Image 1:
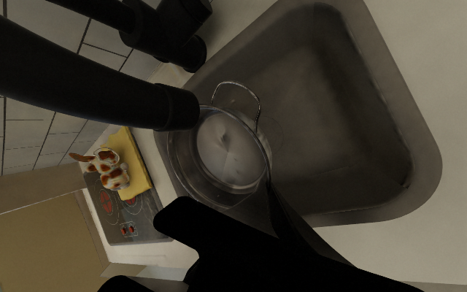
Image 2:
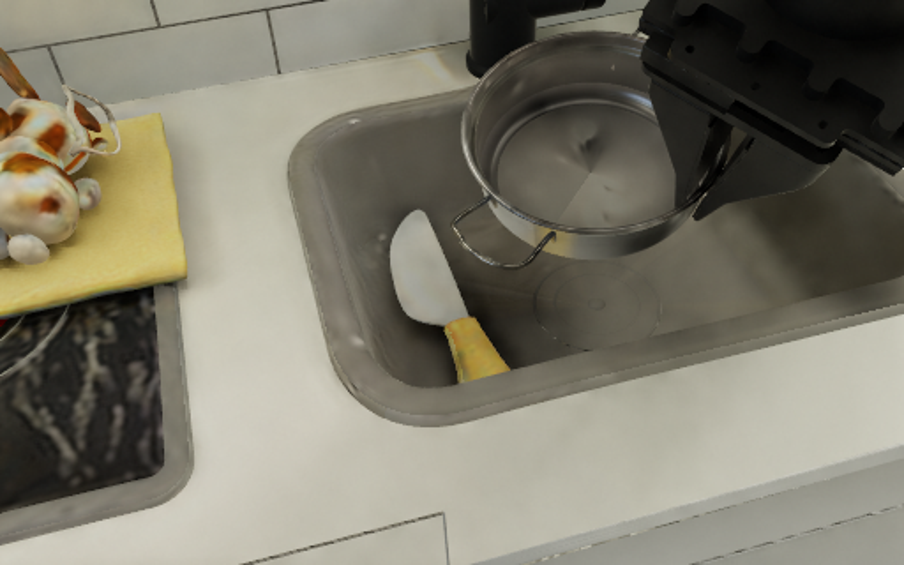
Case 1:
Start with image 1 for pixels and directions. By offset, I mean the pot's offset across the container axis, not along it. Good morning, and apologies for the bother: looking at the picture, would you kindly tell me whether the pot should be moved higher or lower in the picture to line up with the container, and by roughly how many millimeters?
Higher, by 2.6 mm

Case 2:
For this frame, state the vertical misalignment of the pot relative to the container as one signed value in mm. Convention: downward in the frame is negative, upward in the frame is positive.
-2.6 mm

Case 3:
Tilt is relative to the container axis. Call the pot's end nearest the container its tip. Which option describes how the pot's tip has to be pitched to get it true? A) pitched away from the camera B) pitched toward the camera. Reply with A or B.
A

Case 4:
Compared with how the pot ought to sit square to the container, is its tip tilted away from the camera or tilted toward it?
Toward it

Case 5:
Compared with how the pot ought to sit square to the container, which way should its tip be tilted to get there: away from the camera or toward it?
Away from the camera

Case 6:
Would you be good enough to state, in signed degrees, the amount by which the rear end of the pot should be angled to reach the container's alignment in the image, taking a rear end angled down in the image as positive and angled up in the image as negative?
-12°

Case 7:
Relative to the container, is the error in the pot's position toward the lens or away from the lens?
Away from the lens

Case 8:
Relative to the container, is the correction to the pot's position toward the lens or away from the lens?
Toward the lens
